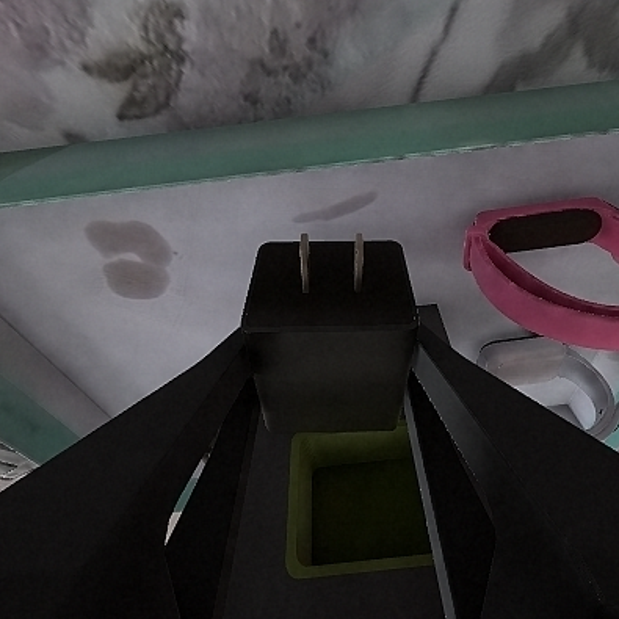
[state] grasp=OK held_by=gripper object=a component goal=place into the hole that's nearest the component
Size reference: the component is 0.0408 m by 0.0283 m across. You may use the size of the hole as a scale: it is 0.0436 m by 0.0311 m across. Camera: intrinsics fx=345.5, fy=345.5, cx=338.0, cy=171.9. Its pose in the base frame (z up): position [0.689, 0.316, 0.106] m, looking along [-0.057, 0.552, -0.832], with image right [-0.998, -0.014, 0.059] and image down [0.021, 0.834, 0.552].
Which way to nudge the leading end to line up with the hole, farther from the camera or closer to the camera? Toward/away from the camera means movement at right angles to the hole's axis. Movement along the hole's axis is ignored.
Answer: Closer

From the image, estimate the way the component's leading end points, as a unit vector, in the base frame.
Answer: [-0.01, 1.00, 0.02]

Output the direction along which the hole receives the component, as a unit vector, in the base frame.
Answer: [-0.11, 0.99, 0.00]

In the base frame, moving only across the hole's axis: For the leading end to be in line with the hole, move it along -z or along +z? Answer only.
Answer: +z

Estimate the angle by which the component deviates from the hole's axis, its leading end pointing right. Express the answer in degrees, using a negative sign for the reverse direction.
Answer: -6

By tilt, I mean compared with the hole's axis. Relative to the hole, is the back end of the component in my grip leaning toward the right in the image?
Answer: Yes

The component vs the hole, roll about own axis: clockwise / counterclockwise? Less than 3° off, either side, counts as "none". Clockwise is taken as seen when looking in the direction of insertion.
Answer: none

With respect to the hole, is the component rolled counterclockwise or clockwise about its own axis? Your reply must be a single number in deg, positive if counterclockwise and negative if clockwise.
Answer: -2

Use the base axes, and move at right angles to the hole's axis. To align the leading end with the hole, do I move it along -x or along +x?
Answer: -x
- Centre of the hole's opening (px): (365, 487)
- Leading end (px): (332, 383)
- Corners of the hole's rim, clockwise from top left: (299, 437), (420, 424), (448, 551), (295, 568)
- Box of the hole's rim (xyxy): [295, 424, 448, 568]
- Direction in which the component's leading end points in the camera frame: [0.00, 0.84, 0.54]
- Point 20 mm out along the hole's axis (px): (361, 465)

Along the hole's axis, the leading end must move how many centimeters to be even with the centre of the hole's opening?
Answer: Hard to tell from nearly end-on: probably 1.50 to 3.10 cm. A look from the side would help.
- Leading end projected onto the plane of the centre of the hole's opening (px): (339, 414)
